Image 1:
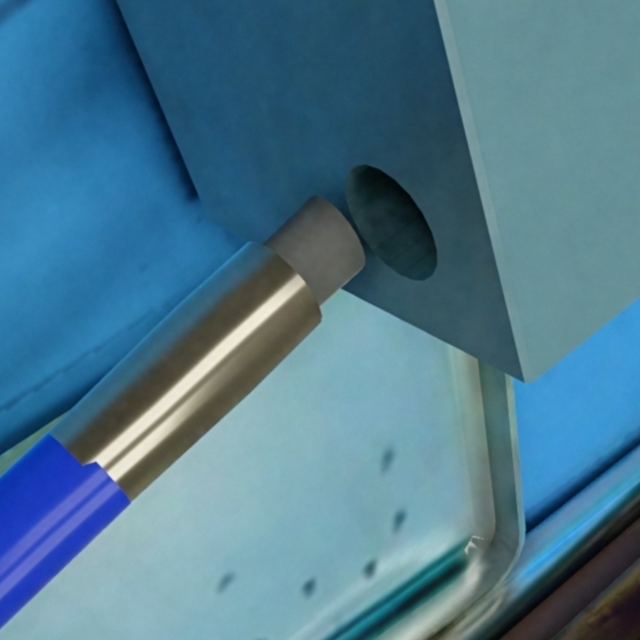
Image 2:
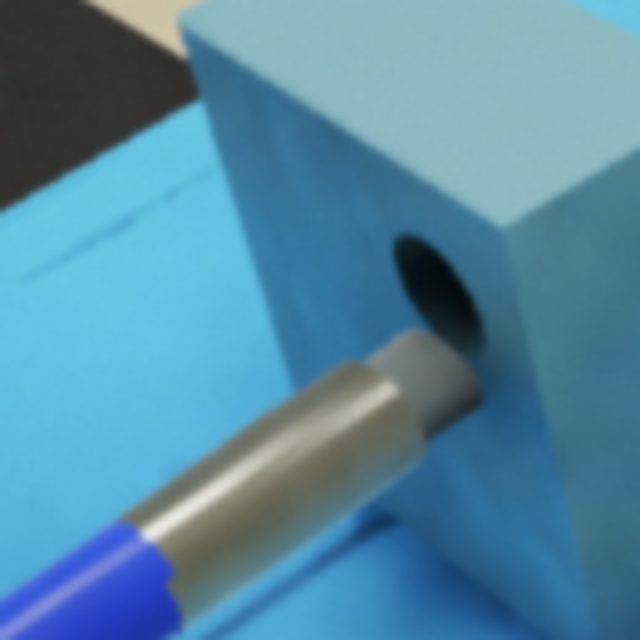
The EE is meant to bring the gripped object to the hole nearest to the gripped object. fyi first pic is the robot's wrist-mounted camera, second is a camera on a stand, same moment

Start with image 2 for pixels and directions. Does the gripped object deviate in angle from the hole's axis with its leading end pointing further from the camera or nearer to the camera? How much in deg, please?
6 deg further
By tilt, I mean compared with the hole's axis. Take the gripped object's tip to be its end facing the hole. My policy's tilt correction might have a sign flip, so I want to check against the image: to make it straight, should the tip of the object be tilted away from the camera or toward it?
The tip should be tilted toward the camera.
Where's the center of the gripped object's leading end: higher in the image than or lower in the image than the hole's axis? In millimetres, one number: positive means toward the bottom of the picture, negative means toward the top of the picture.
+4.5
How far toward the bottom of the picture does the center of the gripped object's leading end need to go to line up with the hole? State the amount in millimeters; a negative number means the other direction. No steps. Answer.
-4.5
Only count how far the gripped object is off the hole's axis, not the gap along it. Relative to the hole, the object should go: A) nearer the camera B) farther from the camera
A
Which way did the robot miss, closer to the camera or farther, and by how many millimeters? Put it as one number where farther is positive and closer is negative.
+2.0 mm
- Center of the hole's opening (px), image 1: (389, 224)
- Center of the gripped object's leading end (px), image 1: (336, 233)
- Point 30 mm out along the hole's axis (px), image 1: (79, 458)
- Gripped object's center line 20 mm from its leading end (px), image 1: (157, 403)
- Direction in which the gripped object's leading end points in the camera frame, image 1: [0.73, -0.68, 0.08]
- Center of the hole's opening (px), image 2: (439, 296)
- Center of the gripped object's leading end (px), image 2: (443, 368)
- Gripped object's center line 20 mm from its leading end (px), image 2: (230, 518)
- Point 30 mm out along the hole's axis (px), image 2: (80, 509)
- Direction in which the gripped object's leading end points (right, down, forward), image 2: [0.67, -0.55, 0.49]
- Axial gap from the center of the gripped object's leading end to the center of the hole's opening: 1.8 mm
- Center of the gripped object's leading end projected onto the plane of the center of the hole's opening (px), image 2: (463, 356)
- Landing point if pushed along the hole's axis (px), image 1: (353, 220)
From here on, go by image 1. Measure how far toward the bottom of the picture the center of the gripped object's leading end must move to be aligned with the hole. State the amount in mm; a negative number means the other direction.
+1.9
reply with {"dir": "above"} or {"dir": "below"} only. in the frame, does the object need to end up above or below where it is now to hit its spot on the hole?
{"dir": "below"}
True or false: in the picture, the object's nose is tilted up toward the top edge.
True
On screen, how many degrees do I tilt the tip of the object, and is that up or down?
6°, down
